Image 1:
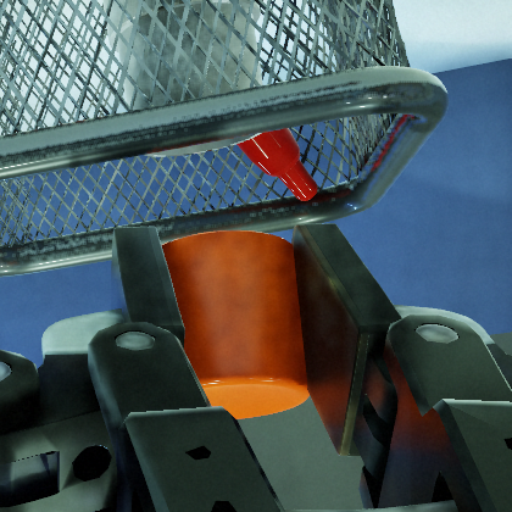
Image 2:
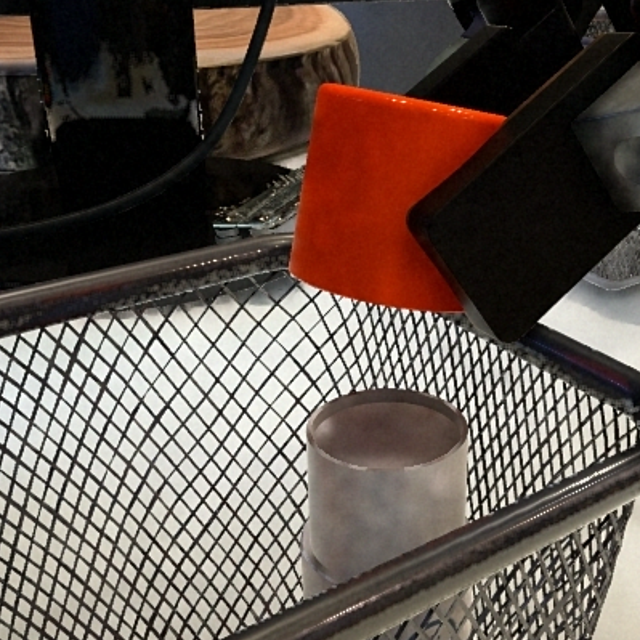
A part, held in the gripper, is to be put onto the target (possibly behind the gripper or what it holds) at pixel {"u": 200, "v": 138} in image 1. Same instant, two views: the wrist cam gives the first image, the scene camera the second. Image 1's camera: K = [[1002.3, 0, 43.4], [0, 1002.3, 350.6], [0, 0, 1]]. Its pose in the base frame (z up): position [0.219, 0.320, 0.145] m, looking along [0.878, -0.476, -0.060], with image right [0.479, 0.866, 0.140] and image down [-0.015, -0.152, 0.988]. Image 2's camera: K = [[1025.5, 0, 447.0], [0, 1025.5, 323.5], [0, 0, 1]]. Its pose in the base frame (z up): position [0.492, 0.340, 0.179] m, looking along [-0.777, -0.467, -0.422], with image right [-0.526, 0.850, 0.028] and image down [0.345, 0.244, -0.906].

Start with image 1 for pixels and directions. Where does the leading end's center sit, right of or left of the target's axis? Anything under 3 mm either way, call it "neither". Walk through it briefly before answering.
Leading end at [216, 261], target at [200, 138]
Gap along the axis ≈ 21.9 mm
Pushed straight on, it lands at [197, 138]
Its miss has a component of 2.8 px left
Scale that way ≈ 5.84 px/mm
Offset = 2.8 / 5.84 = 0.5 mm
Answer: neither

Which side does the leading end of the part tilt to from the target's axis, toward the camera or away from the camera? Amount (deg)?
15° away
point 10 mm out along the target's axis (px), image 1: [209, 194]
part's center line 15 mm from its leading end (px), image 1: [223, 344]
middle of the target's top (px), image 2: [387, 426]
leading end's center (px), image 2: [387, 286]
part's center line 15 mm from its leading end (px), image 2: [406, 177]
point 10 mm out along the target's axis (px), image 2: [387, 365]
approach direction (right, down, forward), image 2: [-0.03, 0.91, 0.42]
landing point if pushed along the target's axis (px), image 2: [386, 424]

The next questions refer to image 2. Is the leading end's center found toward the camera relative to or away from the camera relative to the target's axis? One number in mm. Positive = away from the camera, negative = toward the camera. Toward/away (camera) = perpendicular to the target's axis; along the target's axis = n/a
0.5
